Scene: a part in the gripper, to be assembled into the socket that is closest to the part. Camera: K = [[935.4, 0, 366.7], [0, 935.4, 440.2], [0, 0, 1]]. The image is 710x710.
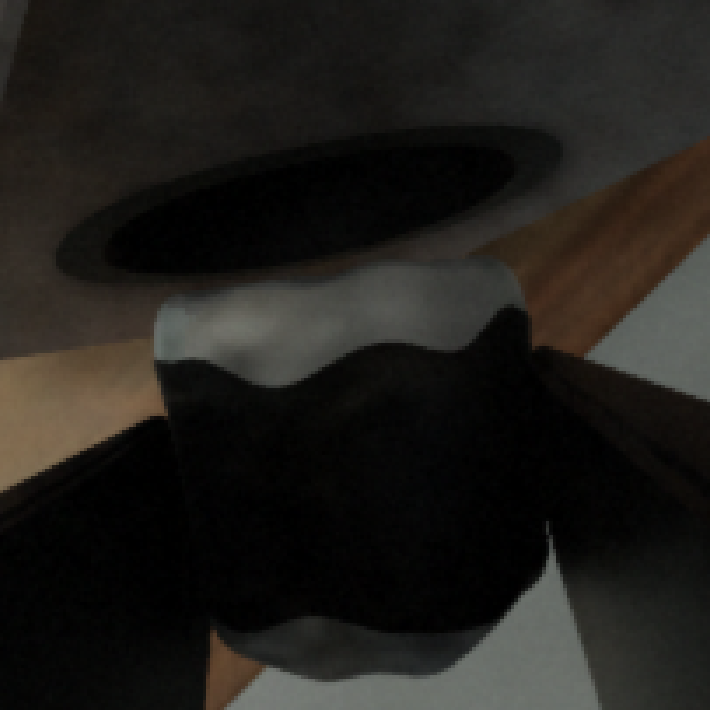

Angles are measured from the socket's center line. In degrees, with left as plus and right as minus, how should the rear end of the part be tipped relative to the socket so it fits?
-4°
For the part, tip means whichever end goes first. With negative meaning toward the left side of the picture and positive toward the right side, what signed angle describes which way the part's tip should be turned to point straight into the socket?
-4°
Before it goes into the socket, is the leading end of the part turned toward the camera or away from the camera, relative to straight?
toward
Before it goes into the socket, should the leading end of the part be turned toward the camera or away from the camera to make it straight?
away
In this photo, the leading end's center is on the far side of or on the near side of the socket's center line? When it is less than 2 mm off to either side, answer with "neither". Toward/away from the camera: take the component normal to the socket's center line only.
neither
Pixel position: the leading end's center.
(329, 273)
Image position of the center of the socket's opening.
(311, 219)
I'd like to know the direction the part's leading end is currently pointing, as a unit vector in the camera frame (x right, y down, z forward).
[-0.14, -0.98, -0.11]
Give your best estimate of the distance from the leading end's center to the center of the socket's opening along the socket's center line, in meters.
0.005 m
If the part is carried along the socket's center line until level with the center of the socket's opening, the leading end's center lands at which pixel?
(317, 216)
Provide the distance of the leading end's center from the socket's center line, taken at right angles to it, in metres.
0.001 m
